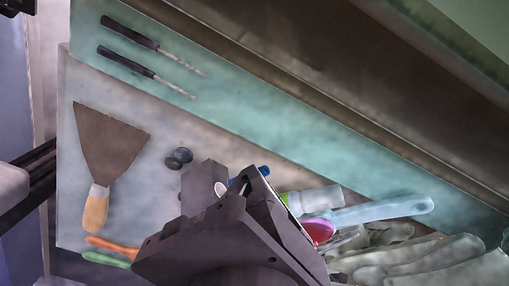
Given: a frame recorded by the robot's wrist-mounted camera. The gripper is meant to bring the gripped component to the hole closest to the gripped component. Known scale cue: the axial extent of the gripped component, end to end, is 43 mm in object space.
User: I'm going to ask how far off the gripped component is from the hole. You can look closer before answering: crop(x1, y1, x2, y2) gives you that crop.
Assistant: crop(170, 140, 270, 240)
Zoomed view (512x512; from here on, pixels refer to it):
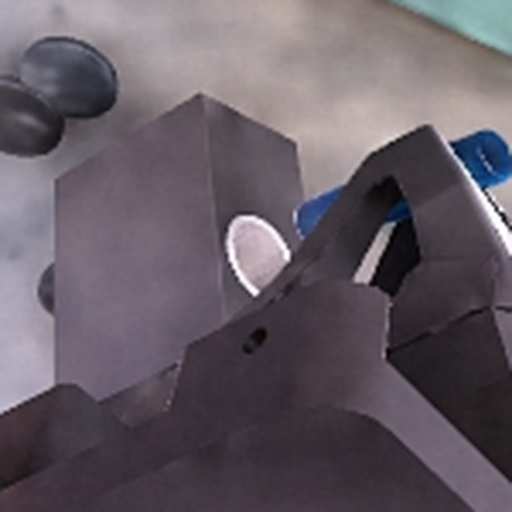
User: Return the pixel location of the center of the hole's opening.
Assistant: (261, 258)
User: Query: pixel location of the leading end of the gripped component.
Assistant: (311, 225)
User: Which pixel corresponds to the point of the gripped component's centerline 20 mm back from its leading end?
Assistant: (393, 193)
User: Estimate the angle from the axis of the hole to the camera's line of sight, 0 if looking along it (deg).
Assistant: 57
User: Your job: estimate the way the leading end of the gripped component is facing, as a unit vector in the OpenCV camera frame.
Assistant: [-0.80, 0.38, 0.46]
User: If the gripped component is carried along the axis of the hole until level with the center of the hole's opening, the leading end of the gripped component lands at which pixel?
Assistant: (255, 254)
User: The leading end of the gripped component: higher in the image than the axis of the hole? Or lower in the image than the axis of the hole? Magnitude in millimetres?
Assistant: 1.2 mm higher
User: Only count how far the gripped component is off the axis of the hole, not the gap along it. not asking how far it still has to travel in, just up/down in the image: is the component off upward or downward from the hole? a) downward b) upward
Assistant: b
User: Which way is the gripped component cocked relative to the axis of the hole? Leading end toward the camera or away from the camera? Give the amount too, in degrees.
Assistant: 8 degrees away
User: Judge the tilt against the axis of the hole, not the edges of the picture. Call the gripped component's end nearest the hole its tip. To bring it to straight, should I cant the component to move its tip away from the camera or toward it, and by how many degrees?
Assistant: Tip toward the camera, 8°
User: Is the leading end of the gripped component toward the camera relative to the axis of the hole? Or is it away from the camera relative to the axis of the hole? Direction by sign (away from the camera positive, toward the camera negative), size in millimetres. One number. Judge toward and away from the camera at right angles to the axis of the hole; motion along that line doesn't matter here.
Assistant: -1.4
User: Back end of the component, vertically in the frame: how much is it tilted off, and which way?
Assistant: 5°, down
